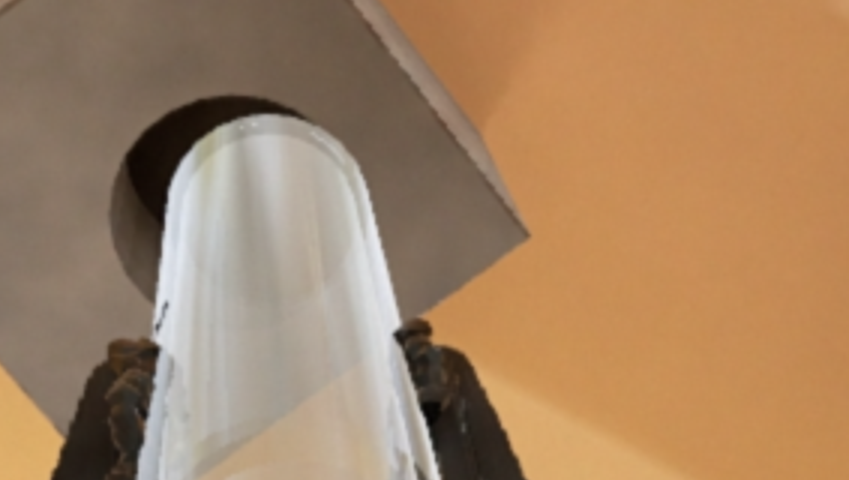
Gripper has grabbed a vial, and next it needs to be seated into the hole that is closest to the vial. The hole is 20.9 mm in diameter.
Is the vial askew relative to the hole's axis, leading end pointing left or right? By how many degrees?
0 deg
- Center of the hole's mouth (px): [233, 215]
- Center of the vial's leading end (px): [268, 209]
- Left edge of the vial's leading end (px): [167, 212]
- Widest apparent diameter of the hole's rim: 248 px
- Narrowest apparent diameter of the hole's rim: 236 px
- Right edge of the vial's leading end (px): [368, 205]
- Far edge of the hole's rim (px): [237, 332]
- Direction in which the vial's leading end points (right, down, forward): [-0.08, -0.23, 0.97]
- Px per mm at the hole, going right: 11.8
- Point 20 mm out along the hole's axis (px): [233, 289]

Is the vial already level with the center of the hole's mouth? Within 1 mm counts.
Yes
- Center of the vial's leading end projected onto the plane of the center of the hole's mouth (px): [268, 208]
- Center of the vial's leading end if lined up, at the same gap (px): [233, 215]
